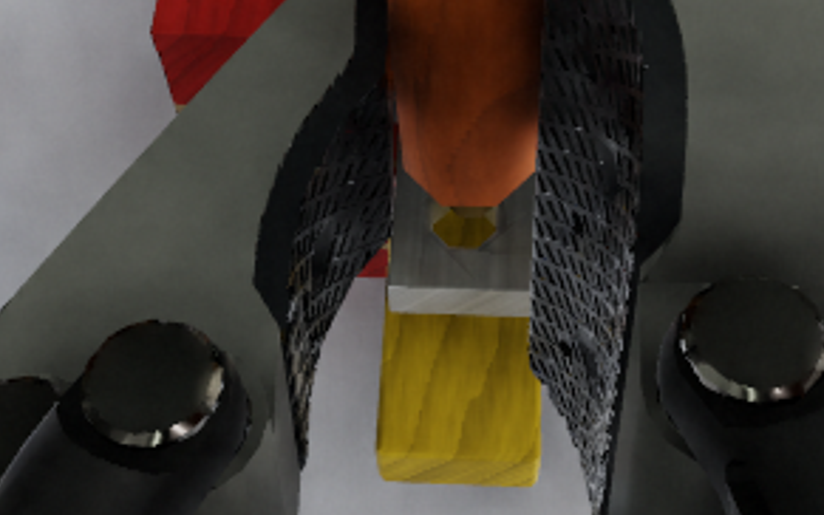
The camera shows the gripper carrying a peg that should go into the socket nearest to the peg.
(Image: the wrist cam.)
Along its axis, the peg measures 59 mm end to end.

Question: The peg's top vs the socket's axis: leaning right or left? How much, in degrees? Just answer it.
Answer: 0.7 deg left
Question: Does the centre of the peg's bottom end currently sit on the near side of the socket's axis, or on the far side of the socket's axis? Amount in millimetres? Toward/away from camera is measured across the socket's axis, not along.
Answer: 0 mm
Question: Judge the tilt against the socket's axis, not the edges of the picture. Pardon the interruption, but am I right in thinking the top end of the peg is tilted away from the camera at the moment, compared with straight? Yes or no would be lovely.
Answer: No
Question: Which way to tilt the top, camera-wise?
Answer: Away from the camera.
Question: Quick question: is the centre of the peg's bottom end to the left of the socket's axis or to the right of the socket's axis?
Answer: right
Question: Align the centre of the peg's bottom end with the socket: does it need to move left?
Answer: yes
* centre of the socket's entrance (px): (464, 214)
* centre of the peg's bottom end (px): (471, 204)
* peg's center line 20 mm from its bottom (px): (469, 128)
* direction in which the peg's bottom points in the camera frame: [0.02, 0.51, 0.86]
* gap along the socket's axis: 2 mm
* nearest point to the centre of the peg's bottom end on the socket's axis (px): (464, 204)
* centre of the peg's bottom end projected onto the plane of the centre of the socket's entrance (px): (471, 213)
